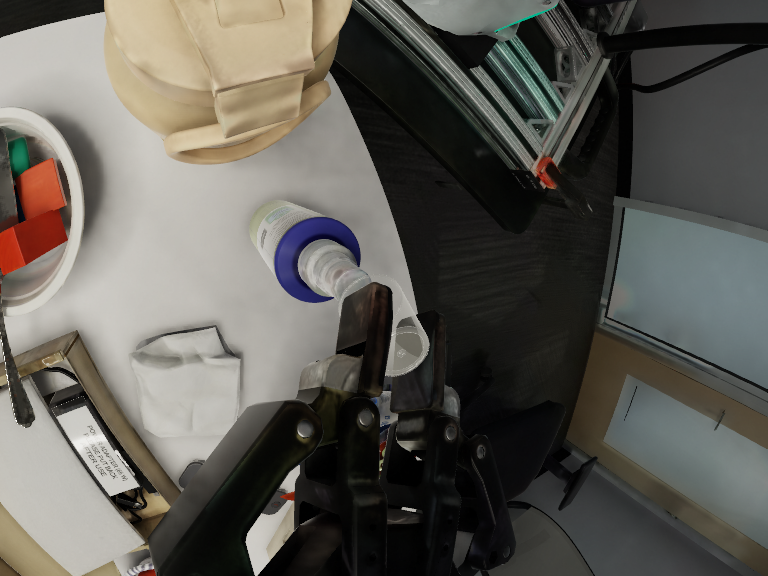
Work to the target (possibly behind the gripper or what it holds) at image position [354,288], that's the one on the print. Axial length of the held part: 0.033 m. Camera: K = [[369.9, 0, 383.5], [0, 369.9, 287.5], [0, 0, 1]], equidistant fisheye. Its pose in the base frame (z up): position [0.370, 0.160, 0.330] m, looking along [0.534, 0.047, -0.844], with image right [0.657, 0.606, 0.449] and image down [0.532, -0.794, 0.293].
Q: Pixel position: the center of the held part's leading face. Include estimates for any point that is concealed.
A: [371, 303]

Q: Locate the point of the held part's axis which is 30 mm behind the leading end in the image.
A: [398, 348]

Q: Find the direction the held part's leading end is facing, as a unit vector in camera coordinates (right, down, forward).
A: [-0.34, -0.47, 0.81]

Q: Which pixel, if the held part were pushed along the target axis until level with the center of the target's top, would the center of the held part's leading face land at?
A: [356, 292]

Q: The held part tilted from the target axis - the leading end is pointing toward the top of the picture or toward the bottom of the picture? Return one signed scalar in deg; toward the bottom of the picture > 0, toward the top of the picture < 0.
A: -10

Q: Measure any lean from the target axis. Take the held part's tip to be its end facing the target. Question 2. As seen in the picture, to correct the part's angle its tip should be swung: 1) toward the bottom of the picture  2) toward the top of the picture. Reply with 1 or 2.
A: 1

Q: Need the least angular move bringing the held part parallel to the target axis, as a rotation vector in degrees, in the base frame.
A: [-12, -3, 0]

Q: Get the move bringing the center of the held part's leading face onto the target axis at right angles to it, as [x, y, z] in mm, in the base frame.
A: [-2.0, 0.7, 0.0]

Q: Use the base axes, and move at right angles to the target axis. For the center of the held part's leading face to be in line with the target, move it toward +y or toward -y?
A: +y

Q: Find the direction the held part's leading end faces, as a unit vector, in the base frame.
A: [-0.04, 0.21, -0.98]

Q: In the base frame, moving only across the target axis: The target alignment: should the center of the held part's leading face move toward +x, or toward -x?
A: -x

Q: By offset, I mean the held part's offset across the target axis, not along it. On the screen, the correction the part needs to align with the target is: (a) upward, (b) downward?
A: (a) upward

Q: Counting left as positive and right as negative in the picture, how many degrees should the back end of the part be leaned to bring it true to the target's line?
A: -6°
